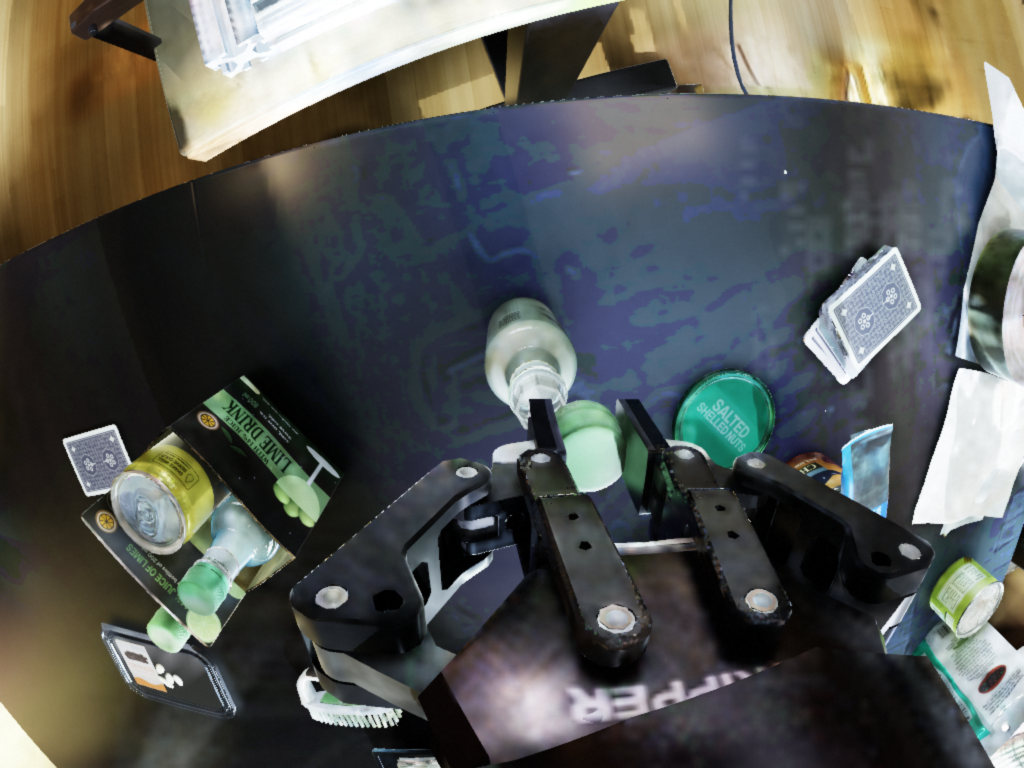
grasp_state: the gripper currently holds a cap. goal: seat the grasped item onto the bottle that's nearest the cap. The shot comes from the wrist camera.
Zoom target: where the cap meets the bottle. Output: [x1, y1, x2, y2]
[490, 340, 650, 500]
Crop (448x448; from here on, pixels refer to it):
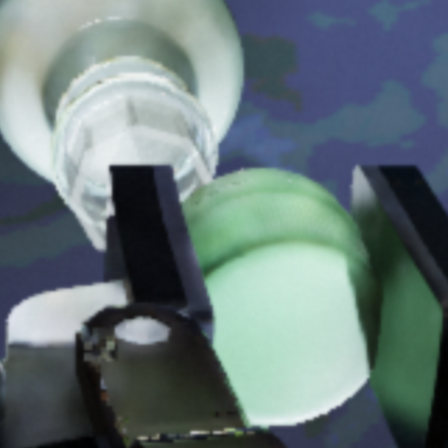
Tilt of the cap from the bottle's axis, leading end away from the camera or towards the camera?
towards
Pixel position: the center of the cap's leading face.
x=255, y=261
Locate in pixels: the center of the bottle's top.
x=142, y=194
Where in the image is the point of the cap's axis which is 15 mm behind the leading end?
x=276, y=321
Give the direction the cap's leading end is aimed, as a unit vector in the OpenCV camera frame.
[-0.04, -0.37, 0.93]
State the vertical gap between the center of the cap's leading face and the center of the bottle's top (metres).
0.0301 m
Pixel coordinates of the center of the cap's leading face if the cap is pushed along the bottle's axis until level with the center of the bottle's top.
x=224, y=180
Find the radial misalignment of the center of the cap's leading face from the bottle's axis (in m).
0.0117 m
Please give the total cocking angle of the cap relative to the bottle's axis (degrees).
5°
